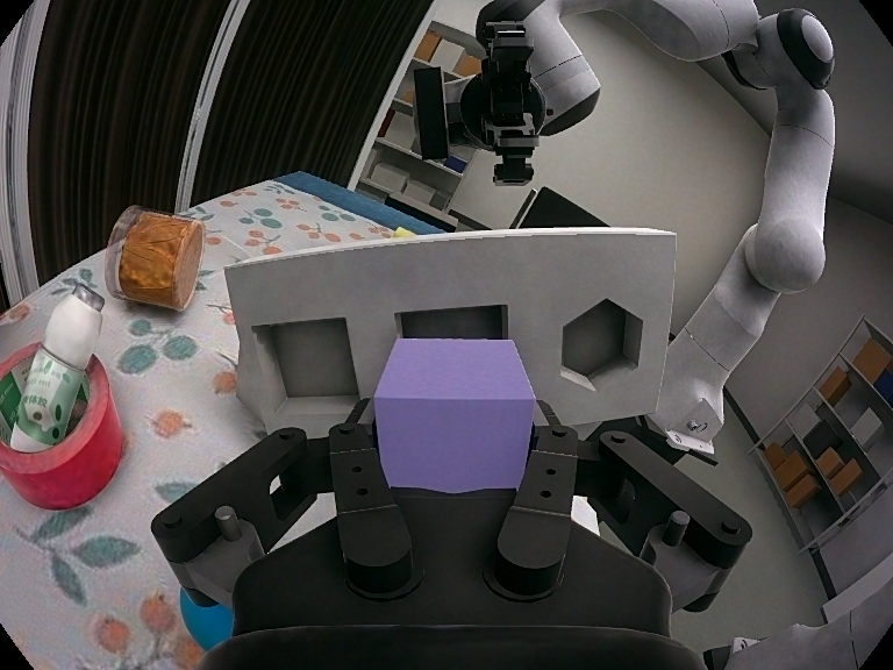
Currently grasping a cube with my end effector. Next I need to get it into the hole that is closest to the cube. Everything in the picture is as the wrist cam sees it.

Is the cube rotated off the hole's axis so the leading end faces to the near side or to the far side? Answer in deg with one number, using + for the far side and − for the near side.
-1
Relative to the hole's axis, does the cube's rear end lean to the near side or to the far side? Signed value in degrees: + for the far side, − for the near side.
1
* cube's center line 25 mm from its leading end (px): x=453, y=420
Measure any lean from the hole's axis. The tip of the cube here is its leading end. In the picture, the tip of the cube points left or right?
right
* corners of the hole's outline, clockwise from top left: x=393, y=312, x=507, y=304, x=509, y=403, x=407, y=410
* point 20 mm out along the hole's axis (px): x=456, y=379
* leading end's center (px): x=453, y=390
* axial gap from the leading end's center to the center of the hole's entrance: 9 mm
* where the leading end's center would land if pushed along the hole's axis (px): x=453, y=380
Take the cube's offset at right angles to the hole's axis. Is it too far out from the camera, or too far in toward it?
Too far out from the camera, 10 mm.
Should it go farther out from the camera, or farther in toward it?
Farther in toward the camera, 10 mm.
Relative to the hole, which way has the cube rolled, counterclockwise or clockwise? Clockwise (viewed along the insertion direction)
clockwise
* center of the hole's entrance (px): x=454, y=360
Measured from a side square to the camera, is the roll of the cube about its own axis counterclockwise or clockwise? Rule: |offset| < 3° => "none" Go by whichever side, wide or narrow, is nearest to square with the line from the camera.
none
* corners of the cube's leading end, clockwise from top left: x=396, y=337, x=513, y=339, x=504, y=434, x=401, y=433
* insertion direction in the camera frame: [-0.01, -0.33, 0.94]
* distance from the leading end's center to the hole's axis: 11 mm
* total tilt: 2°
